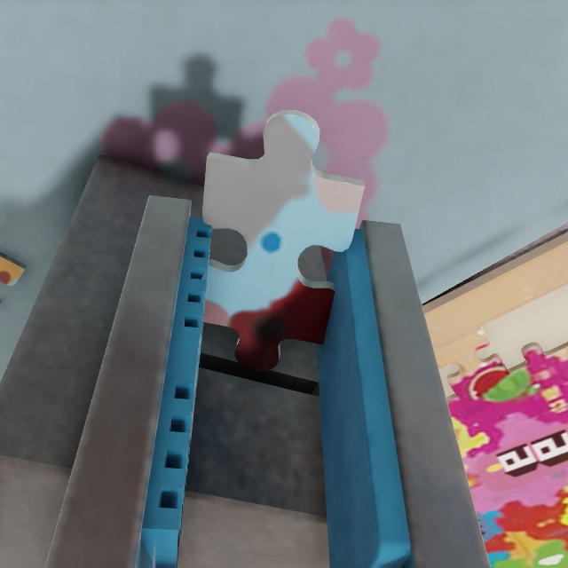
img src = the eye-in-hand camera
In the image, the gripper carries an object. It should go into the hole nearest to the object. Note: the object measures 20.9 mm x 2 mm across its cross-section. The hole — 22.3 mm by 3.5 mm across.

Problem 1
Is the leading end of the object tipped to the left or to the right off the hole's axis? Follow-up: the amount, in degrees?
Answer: 14 deg right
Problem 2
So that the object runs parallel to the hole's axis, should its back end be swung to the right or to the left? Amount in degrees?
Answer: 14 deg right
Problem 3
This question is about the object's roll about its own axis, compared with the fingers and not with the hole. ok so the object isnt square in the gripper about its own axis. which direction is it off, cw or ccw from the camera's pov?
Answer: cw
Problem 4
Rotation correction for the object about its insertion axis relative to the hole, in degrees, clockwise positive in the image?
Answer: -11
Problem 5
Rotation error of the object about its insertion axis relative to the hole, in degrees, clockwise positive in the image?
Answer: +11
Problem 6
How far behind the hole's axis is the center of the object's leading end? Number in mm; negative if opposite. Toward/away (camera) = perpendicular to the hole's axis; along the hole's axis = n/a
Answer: -2
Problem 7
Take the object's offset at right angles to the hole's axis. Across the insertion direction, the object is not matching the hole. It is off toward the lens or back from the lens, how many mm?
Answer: Toward the lens, 2 mm.
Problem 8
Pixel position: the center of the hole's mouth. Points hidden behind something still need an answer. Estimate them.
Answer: (258, 374)
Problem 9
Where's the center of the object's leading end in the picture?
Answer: (255, 366)
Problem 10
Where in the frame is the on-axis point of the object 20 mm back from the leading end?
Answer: (271, 261)
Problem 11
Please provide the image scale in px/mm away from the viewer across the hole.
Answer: 3.9
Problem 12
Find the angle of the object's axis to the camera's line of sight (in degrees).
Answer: 49
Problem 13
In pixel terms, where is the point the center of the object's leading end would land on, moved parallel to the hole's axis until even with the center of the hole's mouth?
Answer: (248, 380)
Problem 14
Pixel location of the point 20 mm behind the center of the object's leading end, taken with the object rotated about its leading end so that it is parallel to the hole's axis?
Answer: (303, 270)
